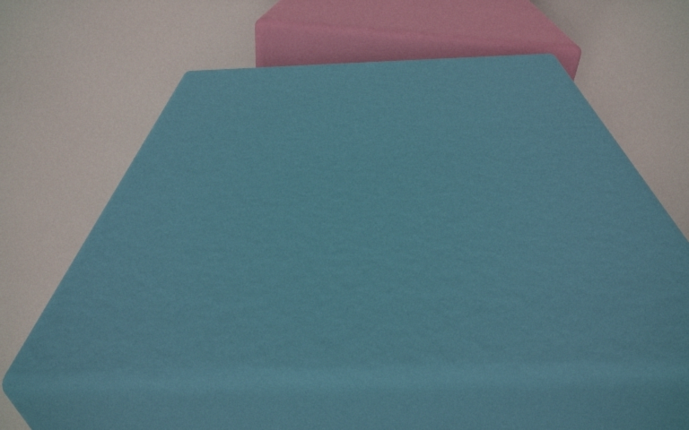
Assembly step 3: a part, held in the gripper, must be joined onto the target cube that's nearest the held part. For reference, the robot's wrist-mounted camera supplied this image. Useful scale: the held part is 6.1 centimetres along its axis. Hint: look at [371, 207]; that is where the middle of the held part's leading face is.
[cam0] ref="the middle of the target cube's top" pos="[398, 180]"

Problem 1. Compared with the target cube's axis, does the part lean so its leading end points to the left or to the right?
left
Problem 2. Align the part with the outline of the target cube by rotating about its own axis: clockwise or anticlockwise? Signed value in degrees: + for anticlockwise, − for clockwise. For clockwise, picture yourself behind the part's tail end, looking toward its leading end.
-6
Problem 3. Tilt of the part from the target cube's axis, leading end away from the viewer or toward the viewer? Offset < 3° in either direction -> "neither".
toward
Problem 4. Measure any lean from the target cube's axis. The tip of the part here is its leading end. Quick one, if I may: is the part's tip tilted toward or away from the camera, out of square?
Toward
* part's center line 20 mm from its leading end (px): [373, 280]
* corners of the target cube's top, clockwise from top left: [251, 18], [586, 46], [512, 307], [257, 280]
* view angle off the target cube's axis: 27°
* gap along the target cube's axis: 11.3 mm
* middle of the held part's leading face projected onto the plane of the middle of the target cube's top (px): [374, 180]
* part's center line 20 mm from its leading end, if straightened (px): [365, 267]
